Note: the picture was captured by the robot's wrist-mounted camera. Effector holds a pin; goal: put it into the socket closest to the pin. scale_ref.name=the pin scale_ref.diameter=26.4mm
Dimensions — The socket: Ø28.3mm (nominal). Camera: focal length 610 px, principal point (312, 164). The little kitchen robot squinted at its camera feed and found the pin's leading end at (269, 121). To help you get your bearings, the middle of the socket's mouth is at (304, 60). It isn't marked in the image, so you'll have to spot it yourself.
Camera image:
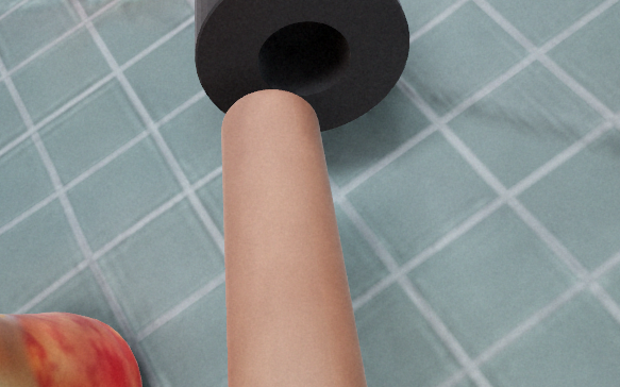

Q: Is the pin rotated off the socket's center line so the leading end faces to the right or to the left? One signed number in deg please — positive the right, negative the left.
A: 0

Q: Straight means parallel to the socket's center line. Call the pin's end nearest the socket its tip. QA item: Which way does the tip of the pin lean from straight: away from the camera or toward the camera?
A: The tip leans 2° away from the camera.

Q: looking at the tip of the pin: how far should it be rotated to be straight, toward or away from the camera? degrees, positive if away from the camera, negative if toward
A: -2°

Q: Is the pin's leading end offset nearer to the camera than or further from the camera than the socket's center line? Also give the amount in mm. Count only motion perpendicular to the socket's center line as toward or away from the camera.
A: Nearer, 1 mm

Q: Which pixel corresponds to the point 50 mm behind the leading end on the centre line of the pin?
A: (285, 275)

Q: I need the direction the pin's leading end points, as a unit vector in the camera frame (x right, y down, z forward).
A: [-0.12, -0.73, 0.68]

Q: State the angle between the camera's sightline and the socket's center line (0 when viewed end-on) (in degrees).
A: 39°

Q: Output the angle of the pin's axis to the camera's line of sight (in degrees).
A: 43°

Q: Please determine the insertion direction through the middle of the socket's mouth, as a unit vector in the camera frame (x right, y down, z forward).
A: [-0.13, -0.75, 0.65]

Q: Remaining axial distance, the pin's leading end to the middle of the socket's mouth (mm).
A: 25 mm

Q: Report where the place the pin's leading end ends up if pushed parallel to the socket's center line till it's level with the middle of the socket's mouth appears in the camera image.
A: (262, 64)
